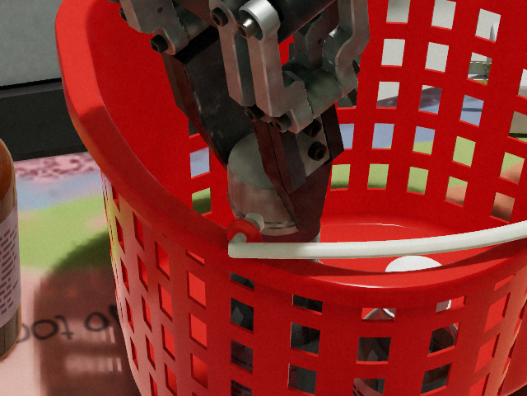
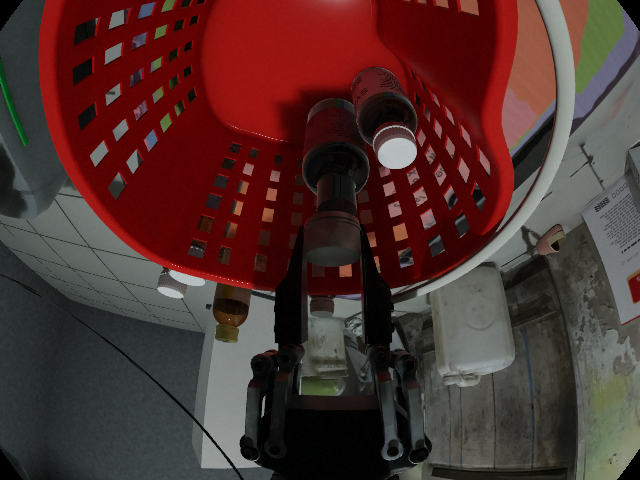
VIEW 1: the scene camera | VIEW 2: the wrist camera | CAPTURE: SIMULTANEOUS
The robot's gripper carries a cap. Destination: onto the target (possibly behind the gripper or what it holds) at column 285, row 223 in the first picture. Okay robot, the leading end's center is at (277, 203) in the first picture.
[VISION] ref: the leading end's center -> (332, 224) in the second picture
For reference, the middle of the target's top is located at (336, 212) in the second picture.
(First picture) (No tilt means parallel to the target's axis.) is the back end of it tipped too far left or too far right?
left
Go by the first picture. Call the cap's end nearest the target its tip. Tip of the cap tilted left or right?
Right
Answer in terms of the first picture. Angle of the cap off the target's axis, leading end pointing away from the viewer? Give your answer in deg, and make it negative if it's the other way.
6
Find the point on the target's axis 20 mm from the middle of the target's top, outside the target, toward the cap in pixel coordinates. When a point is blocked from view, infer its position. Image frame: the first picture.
(288, 172)
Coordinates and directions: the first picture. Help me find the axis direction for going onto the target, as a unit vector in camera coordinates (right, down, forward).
[-0.04, 0.79, 0.62]
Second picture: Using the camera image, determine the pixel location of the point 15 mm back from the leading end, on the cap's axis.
(332, 250)
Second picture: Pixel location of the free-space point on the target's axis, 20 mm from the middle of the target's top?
(337, 243)
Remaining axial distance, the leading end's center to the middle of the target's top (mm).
7.0 mm
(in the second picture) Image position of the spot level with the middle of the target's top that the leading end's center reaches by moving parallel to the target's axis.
(332, 214)
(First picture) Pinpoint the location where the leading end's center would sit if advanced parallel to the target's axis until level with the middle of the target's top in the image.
(276, 221)
